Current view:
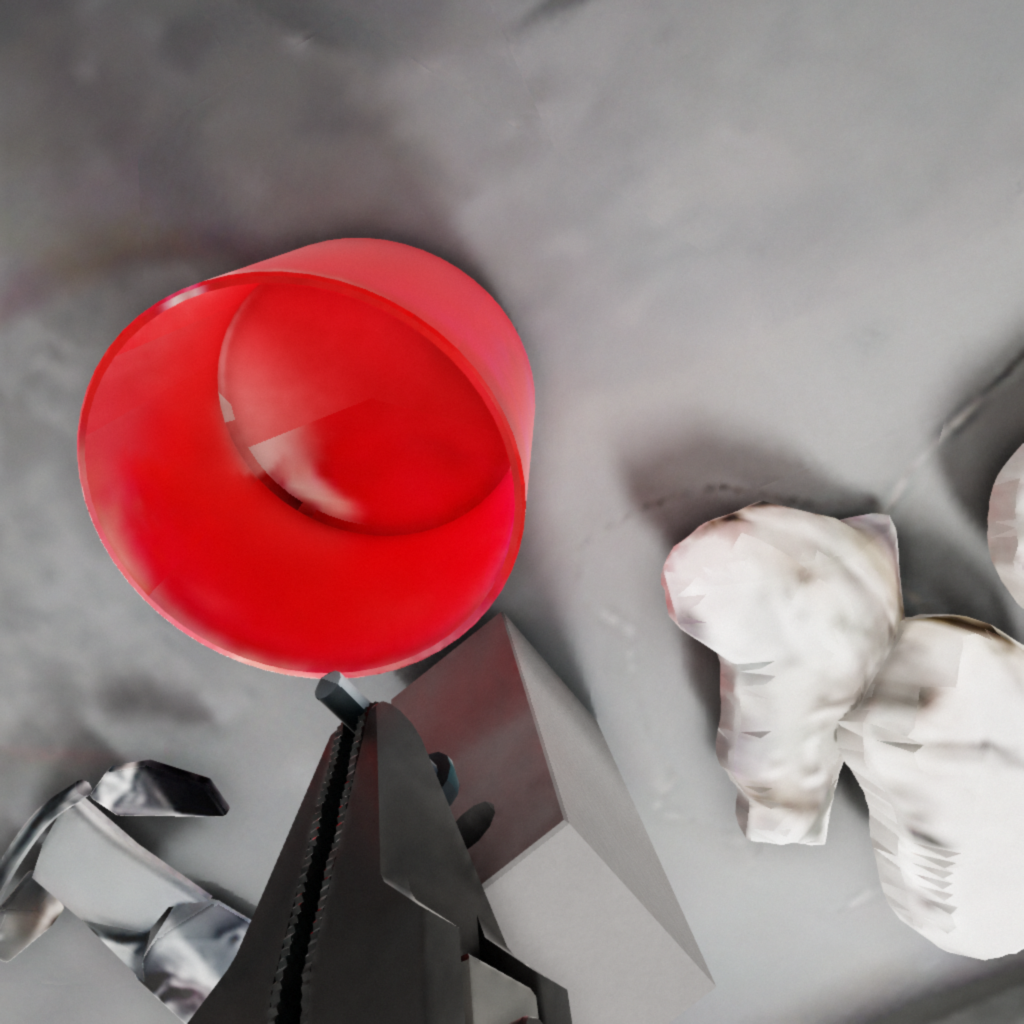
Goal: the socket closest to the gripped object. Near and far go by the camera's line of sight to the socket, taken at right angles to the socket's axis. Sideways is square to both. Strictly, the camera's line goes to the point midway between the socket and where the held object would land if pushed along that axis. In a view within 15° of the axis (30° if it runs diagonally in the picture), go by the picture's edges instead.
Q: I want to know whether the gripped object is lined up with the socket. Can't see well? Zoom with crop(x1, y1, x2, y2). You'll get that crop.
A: crop(230, 610, 530, 910)
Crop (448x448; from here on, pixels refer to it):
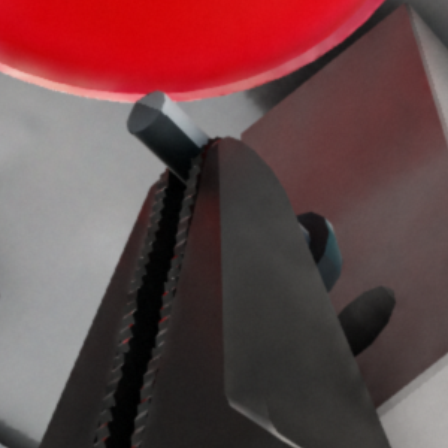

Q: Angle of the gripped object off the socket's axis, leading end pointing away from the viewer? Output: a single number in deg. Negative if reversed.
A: 10.5

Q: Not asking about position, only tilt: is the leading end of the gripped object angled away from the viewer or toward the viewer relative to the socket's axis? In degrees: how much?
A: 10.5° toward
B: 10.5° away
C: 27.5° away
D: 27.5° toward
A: B

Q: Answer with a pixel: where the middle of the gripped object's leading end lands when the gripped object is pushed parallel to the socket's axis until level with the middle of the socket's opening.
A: [362, 322]

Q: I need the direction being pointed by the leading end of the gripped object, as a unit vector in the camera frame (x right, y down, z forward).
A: [0.58, 0.70, 0.41]

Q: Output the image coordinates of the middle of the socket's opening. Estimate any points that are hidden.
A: [357, 325]

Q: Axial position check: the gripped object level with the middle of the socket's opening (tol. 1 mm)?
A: No

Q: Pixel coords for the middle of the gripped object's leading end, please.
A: [321, 278]

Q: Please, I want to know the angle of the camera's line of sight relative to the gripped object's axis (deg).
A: 56.6

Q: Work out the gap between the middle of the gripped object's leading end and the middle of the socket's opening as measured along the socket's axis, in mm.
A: 5.2
